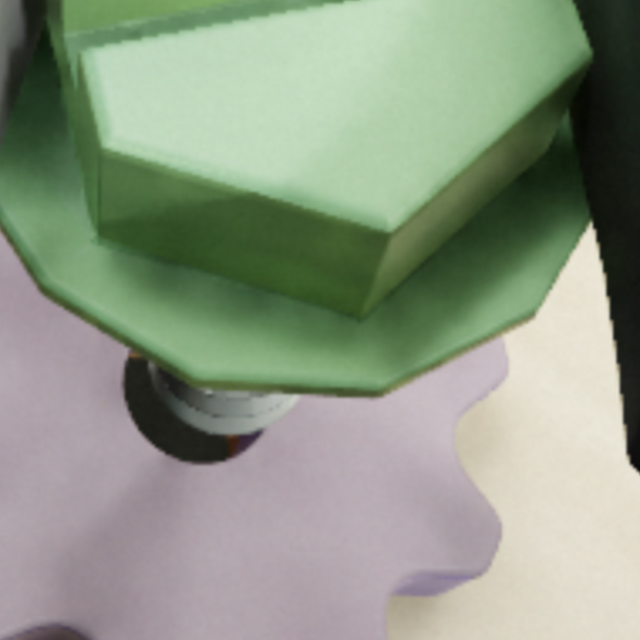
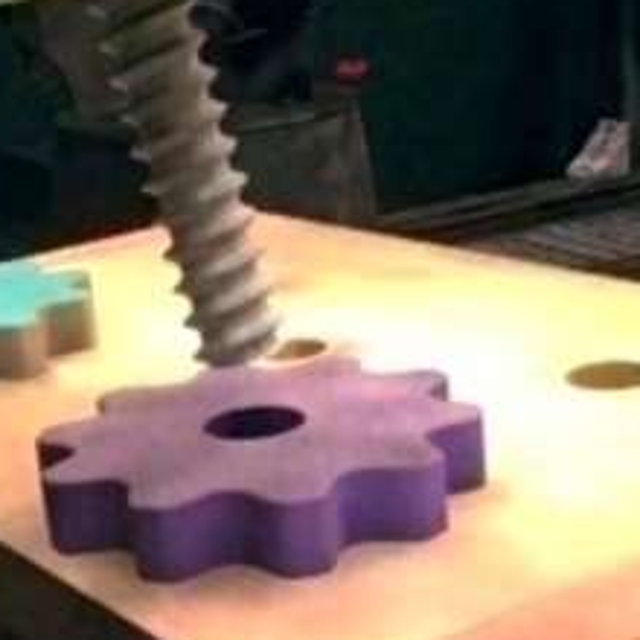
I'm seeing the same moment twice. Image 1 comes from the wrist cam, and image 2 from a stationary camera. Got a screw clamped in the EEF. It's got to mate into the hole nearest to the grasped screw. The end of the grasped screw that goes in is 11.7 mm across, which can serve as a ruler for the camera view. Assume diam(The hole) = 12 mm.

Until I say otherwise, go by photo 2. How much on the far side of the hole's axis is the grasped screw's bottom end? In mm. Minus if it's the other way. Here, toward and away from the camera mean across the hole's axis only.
0
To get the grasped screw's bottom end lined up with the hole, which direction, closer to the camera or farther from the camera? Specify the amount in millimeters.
0 mm
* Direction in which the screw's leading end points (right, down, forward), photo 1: [0.01, 0.46, 0.89]
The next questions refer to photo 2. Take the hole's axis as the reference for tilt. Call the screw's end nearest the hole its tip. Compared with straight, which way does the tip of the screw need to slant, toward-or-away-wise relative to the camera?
Away from the camera
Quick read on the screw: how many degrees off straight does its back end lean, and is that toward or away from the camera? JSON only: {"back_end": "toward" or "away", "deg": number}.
{"back_end": "away", "deg": 7}
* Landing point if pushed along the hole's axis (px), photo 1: (193, 392)
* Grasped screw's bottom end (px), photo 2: (242, 358)
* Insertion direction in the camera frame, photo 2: [0.10, 0.93, 0.36]
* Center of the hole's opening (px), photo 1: (198, 386)
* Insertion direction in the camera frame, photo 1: [-0.20, 0.40, 0.89]
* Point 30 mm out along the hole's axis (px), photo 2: (226, 166)
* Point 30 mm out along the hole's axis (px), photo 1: (319, 264)
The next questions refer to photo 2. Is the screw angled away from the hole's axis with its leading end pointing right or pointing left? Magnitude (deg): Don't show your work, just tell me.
10° right
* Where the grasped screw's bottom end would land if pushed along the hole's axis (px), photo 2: (249, 423)
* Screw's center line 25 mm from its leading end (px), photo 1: (247, 234)
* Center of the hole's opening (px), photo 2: (254, 421)
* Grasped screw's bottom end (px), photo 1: (220, 364)
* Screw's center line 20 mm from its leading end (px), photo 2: (193, 190)
